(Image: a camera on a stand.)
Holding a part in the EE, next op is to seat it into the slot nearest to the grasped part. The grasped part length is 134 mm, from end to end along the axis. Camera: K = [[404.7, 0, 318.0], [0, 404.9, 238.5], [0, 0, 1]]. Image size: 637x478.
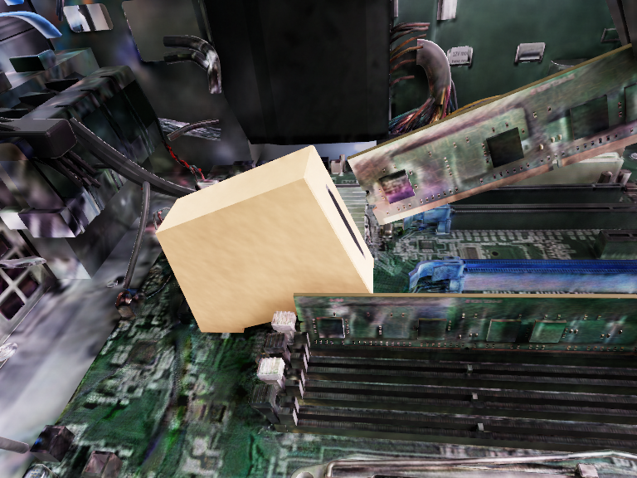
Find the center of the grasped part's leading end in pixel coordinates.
(364,193)

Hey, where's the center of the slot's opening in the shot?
(347,224)

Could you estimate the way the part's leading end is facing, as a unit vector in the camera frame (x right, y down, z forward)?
[-0.89, 0.30, 0.34]

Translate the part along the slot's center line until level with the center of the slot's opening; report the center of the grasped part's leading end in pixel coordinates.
(342,200)

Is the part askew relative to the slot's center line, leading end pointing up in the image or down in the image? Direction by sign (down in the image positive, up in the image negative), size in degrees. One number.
+1.3

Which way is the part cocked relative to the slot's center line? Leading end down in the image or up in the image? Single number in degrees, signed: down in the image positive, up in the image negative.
+1.3

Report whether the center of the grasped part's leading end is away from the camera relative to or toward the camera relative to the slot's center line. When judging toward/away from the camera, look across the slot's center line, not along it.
Away

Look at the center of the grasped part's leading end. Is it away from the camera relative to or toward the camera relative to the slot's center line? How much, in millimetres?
Away, 3.9 mm

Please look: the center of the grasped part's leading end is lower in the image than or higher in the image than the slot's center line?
Higher

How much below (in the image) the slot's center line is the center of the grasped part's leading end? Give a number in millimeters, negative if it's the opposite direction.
-8.6
